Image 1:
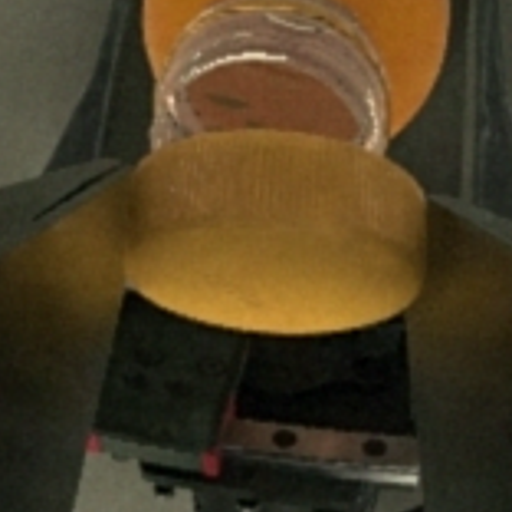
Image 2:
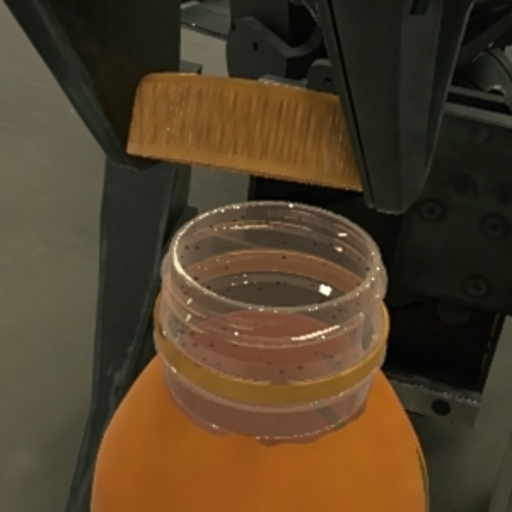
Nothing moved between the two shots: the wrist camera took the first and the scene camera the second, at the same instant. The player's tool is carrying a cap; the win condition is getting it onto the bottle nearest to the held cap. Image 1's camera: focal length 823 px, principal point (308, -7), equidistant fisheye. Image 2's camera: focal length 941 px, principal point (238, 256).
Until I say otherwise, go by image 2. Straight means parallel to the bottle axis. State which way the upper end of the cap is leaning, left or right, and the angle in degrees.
Right, 6 degrees

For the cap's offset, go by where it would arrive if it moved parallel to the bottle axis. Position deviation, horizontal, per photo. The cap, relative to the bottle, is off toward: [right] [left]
Left

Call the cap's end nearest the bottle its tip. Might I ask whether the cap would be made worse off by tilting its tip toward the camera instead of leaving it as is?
Yes

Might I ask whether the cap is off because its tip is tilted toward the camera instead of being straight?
Yes

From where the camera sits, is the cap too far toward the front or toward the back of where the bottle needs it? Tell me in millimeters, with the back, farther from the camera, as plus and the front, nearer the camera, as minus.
+0.9 mm
